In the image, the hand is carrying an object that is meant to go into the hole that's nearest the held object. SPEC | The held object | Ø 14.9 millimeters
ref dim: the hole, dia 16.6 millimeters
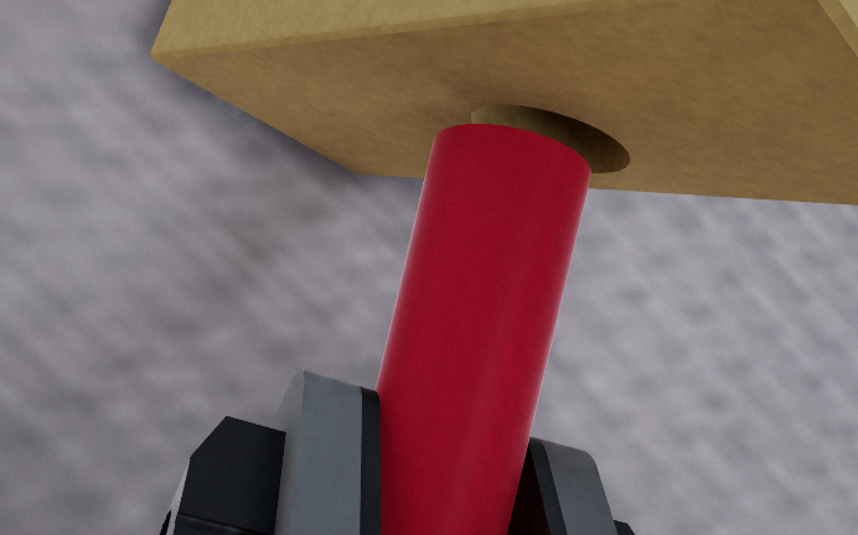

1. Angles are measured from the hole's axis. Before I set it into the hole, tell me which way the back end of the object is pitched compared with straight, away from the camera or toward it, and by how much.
Toward the camera by 5°
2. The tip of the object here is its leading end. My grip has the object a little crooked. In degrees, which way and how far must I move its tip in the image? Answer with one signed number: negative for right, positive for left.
-4°
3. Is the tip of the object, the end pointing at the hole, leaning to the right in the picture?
No
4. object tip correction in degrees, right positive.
4
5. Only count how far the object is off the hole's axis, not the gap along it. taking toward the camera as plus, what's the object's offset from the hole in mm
+6.8 mm
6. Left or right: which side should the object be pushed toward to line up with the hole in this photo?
right
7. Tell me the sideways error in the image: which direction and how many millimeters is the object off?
Left, 3.0 mm
